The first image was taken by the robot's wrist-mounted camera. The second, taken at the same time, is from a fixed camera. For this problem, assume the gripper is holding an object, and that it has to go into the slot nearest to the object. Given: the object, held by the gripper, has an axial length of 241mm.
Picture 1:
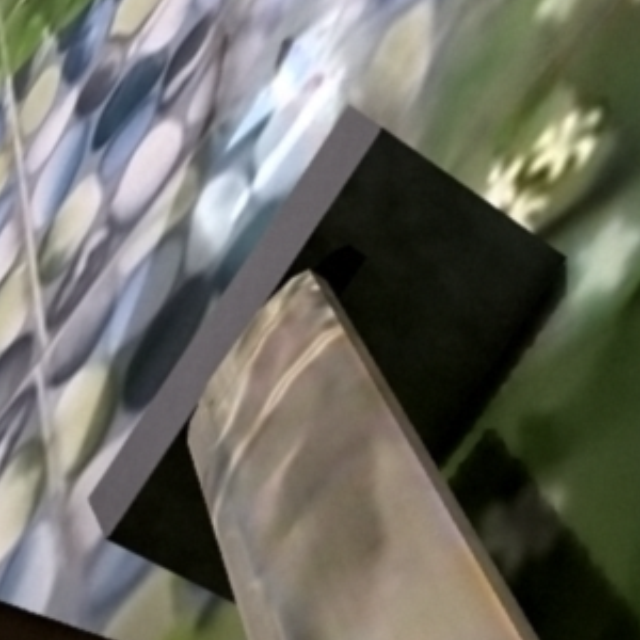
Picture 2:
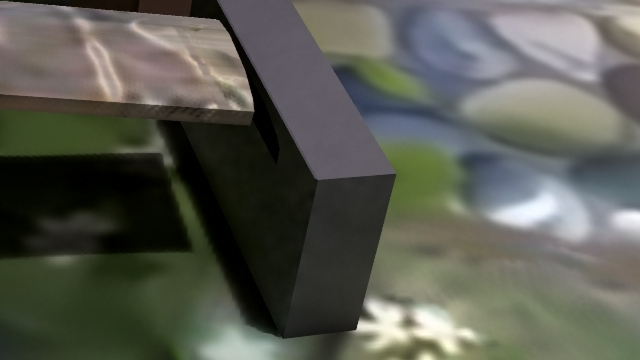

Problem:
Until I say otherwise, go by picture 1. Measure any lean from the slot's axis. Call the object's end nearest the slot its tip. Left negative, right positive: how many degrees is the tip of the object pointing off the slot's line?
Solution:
7°
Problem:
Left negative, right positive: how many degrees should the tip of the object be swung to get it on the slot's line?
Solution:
-7°
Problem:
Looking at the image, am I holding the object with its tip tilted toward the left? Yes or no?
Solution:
No
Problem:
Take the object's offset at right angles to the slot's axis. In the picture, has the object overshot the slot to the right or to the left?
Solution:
It has overshot to the left.
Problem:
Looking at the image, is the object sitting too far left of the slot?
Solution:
Yes
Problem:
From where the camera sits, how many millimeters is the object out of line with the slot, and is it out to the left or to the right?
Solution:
10 mm, to the left
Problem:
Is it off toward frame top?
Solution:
No
